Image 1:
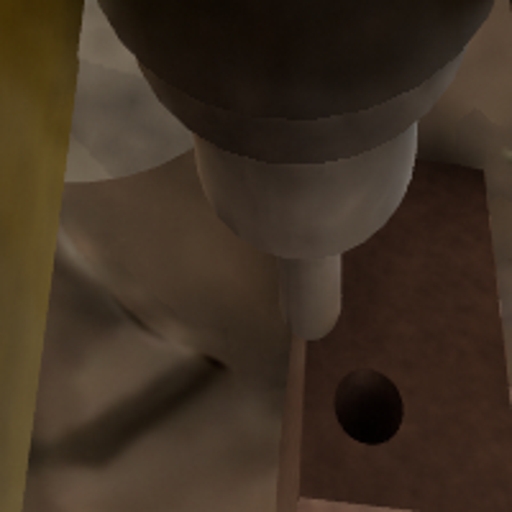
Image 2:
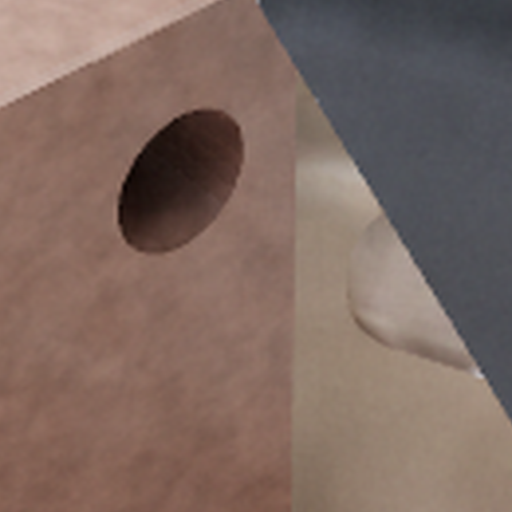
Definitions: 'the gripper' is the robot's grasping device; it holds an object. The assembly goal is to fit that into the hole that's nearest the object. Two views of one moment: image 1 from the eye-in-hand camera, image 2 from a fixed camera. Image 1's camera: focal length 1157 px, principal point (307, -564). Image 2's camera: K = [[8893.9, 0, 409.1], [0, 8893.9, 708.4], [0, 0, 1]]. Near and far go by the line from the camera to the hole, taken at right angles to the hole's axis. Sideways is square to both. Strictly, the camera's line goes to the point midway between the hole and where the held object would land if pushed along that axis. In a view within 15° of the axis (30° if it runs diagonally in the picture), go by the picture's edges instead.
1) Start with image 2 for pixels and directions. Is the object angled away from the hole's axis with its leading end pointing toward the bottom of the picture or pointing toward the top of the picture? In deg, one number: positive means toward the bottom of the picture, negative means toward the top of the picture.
14
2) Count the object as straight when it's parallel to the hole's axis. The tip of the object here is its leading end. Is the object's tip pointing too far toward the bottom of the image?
Yes
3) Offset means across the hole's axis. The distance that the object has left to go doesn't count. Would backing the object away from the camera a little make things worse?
Yes
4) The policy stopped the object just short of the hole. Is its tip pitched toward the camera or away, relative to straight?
Its tip is pitched away from the camera.
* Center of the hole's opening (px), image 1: (368, 405)
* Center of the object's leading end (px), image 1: (310, 305)
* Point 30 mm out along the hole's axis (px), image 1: (399, 187)
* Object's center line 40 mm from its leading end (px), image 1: (304, 94)
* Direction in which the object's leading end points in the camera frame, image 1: [0.02, 0.87, 0.49]
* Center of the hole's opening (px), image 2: (181, 181)
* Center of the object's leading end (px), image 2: (395, 272)
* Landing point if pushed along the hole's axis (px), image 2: (297, 200)
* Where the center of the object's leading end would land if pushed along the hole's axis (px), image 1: (304, 354)
